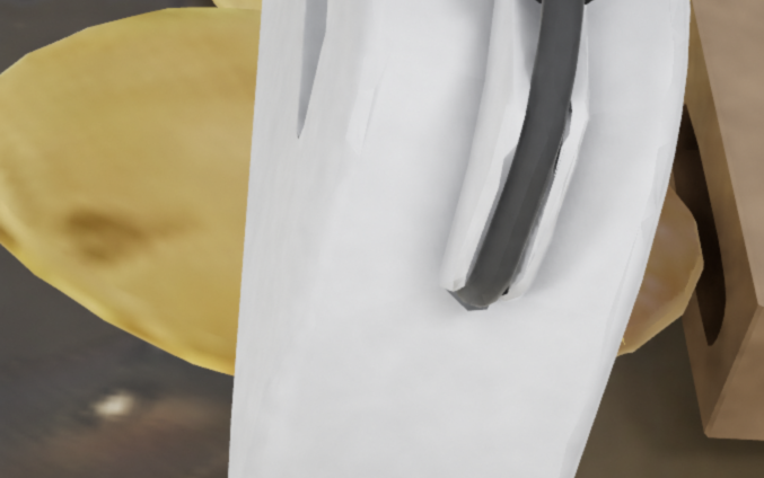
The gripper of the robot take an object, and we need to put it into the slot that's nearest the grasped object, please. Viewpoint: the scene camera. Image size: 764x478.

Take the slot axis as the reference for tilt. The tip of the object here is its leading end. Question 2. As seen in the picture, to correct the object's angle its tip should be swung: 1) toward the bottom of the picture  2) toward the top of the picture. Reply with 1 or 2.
2
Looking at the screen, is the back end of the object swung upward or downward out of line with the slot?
upward
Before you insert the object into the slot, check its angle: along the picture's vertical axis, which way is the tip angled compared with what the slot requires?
Down
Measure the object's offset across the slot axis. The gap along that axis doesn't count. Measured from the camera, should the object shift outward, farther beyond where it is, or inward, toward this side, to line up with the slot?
Outward
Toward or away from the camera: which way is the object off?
Toward the camera
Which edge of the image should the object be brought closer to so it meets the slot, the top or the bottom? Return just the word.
top
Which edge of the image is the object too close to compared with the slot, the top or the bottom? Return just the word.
bottom
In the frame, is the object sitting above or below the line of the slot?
Below
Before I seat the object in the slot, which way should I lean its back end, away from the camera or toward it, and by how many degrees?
Away from the camera, by 4 degrees.
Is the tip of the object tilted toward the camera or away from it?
away
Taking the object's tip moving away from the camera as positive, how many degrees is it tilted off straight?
4°
